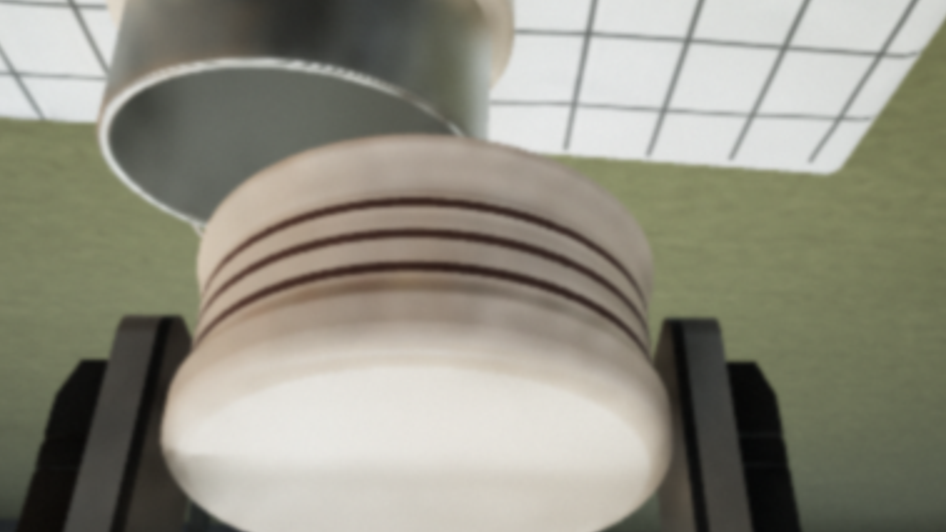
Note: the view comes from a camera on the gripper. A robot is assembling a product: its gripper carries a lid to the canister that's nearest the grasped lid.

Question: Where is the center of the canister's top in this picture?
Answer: (297,171)
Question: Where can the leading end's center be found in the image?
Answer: (430,283)
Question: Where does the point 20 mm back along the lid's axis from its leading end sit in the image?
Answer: (425,406)
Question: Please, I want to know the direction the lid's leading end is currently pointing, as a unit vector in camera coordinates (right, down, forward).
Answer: [-0.03, -0.79, 0.61]
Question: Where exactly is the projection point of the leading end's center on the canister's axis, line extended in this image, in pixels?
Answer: (284,273)
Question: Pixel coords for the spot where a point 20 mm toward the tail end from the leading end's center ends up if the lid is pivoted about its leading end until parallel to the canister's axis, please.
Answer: (422,417)
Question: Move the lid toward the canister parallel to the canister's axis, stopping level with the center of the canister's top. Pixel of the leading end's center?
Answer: (437,181)
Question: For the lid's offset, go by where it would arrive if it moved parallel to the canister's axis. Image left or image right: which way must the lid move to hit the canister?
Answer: Image left
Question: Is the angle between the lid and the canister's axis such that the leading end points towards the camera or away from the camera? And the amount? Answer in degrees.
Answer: 12° away
